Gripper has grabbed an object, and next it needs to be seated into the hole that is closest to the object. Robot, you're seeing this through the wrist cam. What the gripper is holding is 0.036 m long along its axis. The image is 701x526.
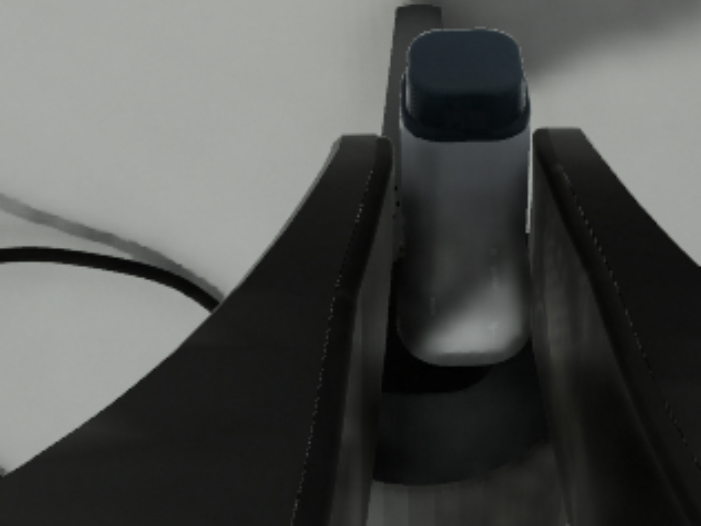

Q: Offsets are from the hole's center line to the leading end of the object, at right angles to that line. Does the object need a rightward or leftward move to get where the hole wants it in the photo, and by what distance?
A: Leftward, 5 mm

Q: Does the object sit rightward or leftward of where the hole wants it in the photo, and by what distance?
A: Rightward, 5 mm

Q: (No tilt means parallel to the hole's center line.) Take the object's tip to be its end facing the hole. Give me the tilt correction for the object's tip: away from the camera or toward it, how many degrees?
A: Away from the camera, 2°
